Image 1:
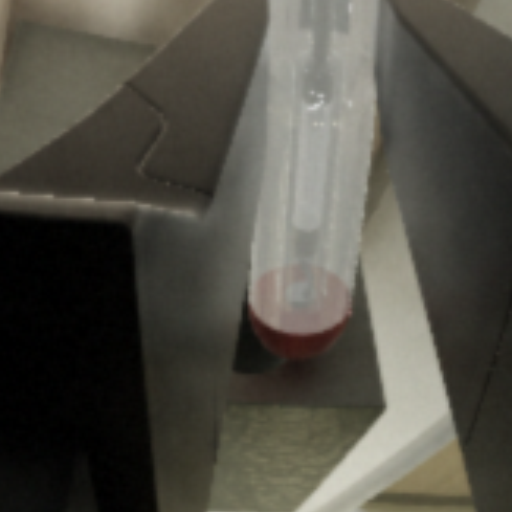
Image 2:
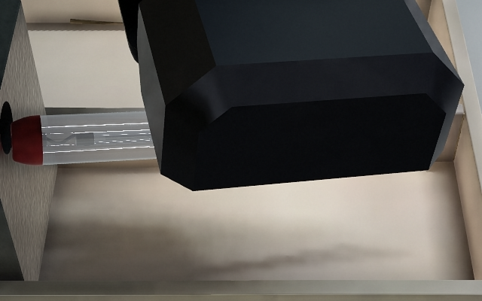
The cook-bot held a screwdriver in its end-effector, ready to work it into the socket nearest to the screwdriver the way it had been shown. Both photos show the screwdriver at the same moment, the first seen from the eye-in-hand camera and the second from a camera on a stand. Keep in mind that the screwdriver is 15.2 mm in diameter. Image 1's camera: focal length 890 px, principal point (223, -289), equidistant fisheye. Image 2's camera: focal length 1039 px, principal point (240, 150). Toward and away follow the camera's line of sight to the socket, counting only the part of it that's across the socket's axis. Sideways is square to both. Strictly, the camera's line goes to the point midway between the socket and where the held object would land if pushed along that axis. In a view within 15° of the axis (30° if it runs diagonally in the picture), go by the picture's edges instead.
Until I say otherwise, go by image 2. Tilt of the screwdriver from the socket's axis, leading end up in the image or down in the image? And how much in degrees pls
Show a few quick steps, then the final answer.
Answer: Leading end at (11, 141)
30 mm back along its center line: (112, 136)
If it were straight, that would be at (111, 141)
The difference has a component of 4.2 px up in the image
At about 3.31 px/mm, that's 4.2 / 3.31 = 1.3 mm
Its tail end leans asin(1.3 / 30) = 2° that way, so its leading end points down in the image
=> down, 2 degrees
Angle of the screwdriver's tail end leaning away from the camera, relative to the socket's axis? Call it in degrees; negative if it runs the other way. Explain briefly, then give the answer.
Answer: If it were straight, the screwdriver would be seen about 77° from end-on
It's seen about 92° from end-on
Its tail end leans 92 - 77 = 15° away from the camera, so its leading end points towards the camera
=> +15
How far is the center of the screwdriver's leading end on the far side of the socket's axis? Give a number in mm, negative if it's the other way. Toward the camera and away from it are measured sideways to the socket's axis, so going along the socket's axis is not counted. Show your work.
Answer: Image 2: leading end at (11, 141), socket at (6, 127)
Image 1: leading end at (297, 333), socket at (244, 330)
Let g be the gap along the axis, d the offset away from image 2's camera, and s the offset downward in image 2
s ≈ 4.2 mm
In image 2 it looks 1.4 mm out along the axis: 0.97 g + 0.24 d = 1.4
In image 1 it looks 7.5 mm across the axis (right is positive): -0.92 d + 0.39 s = 7.5
Solving: g = 3.0 mm, d = -6.4 mm
=> -6.4
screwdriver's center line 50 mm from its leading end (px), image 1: (319, 74)
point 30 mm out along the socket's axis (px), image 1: (299, 219)
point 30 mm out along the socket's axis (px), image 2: (105, 127)
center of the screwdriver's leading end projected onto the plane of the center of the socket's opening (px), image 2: (1, 141)
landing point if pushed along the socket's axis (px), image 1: (291, 343)
